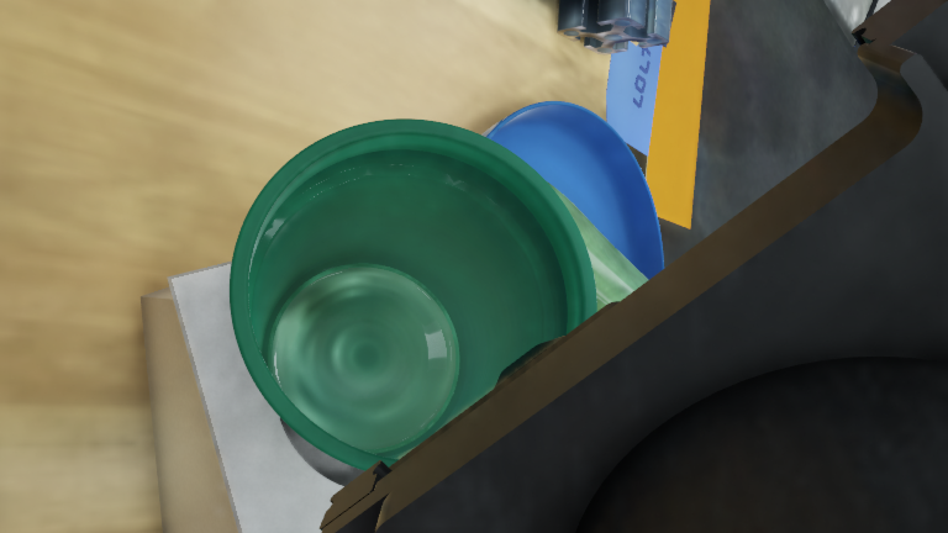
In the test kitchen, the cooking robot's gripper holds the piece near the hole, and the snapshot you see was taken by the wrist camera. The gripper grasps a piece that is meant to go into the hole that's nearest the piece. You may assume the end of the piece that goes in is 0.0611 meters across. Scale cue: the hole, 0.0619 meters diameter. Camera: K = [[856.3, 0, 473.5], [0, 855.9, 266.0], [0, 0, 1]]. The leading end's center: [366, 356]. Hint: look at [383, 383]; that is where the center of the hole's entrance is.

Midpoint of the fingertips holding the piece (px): [534, 369]
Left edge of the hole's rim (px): [274, 379]
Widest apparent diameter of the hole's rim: 213 px
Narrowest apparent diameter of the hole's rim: 210 px
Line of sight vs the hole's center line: 12°
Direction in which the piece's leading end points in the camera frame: [-0.26, 0.27, 0.93]
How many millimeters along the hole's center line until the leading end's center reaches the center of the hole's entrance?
Hard to tell from nearly end-on: roughly 0 to 11 mm. A look from the side would help.
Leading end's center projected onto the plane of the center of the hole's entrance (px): [365, 357]
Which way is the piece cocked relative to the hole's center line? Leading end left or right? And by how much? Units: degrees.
Right, 1°
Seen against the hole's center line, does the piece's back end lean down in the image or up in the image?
Up
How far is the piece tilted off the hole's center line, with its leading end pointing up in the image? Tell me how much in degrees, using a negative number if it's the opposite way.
-2
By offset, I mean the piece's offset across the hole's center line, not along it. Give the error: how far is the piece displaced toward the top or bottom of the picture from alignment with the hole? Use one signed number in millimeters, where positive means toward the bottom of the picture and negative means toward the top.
-7 mm
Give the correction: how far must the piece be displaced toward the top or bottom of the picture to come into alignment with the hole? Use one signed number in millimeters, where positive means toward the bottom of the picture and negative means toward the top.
+7 mm
